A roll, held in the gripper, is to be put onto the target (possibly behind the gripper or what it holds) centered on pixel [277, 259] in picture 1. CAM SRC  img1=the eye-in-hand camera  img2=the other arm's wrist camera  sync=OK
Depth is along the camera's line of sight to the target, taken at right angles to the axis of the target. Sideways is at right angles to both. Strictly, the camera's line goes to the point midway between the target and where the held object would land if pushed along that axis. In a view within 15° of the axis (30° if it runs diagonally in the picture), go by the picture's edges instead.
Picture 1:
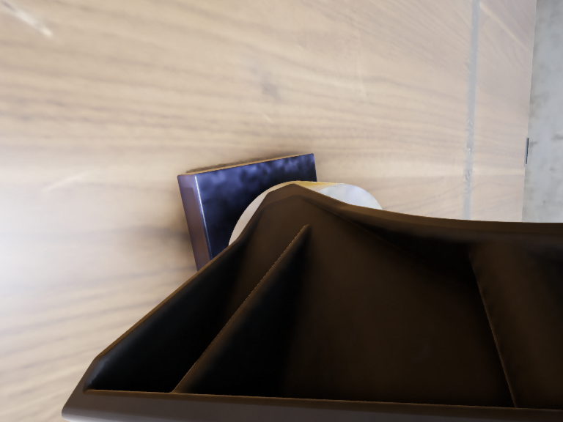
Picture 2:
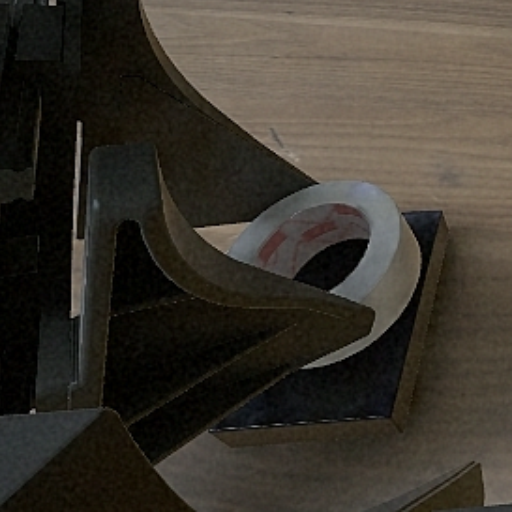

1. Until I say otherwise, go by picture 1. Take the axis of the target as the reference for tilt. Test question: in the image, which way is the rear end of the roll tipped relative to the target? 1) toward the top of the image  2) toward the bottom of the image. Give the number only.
2
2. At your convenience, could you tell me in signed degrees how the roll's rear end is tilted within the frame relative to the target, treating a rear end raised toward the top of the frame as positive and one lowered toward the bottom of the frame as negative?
-3°
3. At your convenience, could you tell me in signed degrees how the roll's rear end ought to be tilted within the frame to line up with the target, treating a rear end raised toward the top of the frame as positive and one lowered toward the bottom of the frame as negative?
+3°
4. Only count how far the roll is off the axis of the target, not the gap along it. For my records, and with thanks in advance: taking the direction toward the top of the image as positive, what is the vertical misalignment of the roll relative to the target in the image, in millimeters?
+3.6 mm
